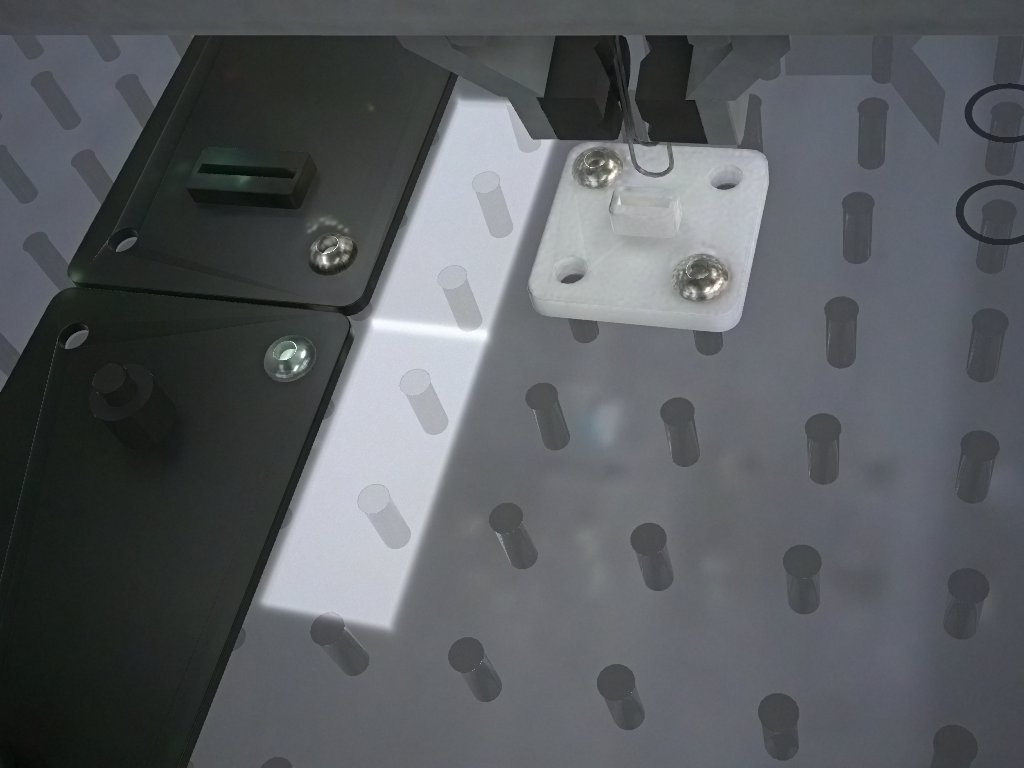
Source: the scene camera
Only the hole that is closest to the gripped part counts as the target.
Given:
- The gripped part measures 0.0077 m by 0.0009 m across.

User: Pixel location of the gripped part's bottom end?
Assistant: (655, 177)
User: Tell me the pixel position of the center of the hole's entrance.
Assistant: (643, 200)
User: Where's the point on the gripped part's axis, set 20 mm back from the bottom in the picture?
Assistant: (640, 92)
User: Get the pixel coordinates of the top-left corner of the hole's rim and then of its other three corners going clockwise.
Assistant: (619, 194), (670, 197), (668, 207), (616, 204)
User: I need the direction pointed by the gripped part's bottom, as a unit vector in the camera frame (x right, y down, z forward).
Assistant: [0.22, 0.57, 0.79]
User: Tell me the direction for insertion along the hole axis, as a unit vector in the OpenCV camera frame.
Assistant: [0.21, 0.55, 0.81]
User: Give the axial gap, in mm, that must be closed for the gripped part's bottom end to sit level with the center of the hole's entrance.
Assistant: 7.5 mm
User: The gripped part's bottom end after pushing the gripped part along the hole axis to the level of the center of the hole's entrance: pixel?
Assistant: (660, 204)
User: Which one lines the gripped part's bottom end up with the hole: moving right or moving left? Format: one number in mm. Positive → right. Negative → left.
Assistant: -2.9
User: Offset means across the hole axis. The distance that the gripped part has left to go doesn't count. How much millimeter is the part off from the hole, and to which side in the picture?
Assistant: 2.9 mm to the right
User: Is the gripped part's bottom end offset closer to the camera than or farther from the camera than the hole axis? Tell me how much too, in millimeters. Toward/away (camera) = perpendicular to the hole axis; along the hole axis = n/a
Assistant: 1.7 mm closer
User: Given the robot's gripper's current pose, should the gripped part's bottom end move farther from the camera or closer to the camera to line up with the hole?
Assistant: Farther
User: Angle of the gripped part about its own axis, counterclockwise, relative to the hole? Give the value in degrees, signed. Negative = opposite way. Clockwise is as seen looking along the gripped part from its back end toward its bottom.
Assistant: +1
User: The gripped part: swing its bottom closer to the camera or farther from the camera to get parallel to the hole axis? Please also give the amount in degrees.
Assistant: 2° farther
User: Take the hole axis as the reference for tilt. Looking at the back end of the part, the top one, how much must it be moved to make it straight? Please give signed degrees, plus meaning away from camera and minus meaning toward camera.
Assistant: -2°
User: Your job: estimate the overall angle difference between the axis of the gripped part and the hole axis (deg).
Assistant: 2
